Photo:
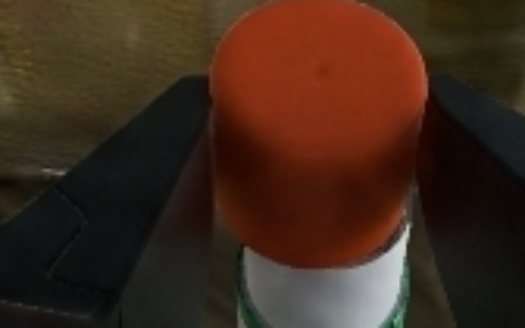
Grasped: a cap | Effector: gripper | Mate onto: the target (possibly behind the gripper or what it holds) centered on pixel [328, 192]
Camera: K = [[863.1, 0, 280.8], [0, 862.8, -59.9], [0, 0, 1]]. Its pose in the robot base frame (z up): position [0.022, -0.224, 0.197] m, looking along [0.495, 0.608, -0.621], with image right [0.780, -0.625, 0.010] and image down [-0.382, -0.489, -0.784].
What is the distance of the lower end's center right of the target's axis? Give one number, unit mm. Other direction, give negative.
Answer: -2

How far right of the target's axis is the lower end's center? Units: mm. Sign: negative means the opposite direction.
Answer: -2

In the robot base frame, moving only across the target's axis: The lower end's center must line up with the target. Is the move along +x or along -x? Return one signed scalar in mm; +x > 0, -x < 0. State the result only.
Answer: 2

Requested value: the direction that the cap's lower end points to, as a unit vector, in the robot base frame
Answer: [0.03, 0.05, -1.00]

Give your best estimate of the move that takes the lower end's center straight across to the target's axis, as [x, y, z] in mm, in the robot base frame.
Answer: [1.7, -1.8, 0.0]

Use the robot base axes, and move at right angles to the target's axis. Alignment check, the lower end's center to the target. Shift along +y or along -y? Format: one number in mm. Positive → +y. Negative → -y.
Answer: -2

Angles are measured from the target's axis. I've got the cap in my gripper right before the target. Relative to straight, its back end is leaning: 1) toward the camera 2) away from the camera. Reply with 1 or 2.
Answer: 1

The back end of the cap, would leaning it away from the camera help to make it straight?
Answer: Yes

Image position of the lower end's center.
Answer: (310, 179)

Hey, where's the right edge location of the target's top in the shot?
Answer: (413, 199)

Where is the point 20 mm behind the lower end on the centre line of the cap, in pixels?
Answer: (317, 84)

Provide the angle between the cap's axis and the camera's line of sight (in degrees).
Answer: 33°

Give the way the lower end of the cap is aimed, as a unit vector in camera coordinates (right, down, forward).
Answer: [-0.02, 0.75, 0.67]

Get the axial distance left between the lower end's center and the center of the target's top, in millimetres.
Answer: 3 mm

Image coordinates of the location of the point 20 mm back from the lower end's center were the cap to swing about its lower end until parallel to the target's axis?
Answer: (315, 76)

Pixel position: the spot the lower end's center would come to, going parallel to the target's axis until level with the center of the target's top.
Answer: (310, 190)

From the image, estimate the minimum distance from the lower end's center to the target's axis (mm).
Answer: 2 mm
